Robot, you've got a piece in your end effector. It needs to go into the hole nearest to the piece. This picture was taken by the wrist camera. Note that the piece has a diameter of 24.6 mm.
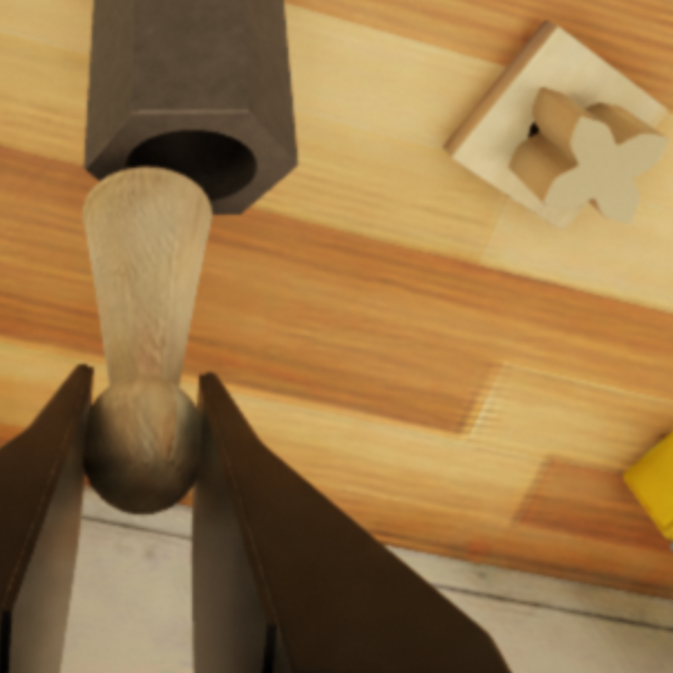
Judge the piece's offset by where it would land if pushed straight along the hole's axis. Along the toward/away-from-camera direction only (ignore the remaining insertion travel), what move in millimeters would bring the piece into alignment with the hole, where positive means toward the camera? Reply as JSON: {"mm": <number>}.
{"mm": 5.6}

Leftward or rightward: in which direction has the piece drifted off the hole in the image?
Leftward

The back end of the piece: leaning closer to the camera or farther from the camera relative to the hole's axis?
Closer

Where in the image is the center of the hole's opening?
(191, 168)

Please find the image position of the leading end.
(147, 212)

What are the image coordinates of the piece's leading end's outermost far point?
(148, 255)

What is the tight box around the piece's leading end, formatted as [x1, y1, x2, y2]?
[83, 165, 211, 255]

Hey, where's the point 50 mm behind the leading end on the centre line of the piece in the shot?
(143, 440)

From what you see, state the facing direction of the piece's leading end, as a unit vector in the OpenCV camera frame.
[-0.02, -0.67, 0.74]

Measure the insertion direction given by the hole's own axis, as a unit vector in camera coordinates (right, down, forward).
[-0.01, -0.83, 0.56]

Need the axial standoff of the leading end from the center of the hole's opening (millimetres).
6.4 mm

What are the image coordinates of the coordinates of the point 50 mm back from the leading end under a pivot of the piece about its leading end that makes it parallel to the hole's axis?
(143, 473)

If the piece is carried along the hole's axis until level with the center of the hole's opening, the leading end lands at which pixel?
(148, 184)
